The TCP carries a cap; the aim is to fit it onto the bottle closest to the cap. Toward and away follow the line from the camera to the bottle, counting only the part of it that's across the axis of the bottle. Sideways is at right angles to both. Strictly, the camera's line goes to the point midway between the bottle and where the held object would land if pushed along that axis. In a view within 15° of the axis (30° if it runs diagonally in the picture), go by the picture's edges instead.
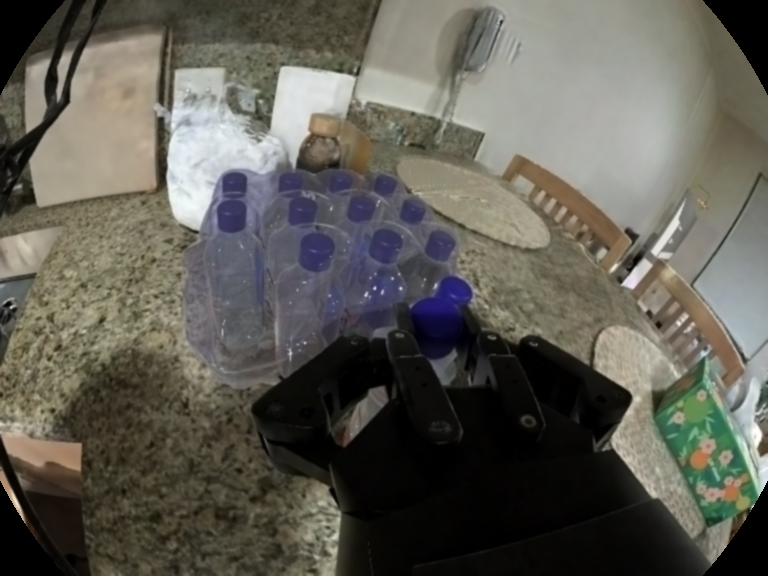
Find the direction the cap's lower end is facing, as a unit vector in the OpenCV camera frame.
[-0.05, 0.71, 0.71]
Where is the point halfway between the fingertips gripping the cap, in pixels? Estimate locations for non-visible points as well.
(428, 319)
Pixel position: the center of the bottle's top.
(439, 366)
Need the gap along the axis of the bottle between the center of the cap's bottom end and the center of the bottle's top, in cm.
1.75 cm
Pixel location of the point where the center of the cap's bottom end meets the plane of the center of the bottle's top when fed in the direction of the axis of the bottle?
(419, 355)
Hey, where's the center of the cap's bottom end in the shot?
(430, 338)
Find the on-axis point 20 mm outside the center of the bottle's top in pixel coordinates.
(454, 347)
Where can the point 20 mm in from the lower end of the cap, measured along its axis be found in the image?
(437, 315)
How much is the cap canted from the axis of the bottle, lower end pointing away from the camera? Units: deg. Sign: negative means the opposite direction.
10
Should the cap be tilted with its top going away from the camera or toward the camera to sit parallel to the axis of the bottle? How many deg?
away, 10°
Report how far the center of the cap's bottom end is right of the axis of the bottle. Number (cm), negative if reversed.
-1.40
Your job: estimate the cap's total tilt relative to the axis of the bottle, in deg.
13°
